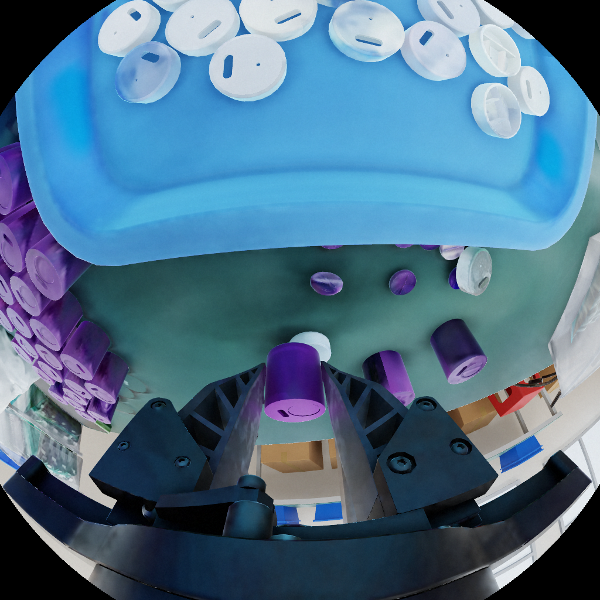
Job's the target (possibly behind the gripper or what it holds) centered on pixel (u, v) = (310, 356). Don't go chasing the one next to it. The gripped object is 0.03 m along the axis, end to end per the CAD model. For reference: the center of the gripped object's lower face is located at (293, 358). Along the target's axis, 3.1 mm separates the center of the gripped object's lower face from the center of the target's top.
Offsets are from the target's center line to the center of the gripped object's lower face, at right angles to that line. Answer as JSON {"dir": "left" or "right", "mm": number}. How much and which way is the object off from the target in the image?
{"dir": "left", "mm": 9}
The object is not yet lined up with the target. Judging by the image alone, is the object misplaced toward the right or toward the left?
Toward the left
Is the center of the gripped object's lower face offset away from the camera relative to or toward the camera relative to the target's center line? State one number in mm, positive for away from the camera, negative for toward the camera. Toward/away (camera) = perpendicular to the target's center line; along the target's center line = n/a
-3
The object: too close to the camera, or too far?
Too close
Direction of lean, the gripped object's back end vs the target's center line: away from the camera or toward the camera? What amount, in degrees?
2° away
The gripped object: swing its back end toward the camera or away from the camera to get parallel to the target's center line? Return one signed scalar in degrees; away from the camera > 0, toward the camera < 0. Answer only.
-2
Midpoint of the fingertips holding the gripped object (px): (294, 376)
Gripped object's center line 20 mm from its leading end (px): (294, 392)
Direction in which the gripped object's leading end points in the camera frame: [-0.04, -0.65, 0.76]
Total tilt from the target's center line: 2°
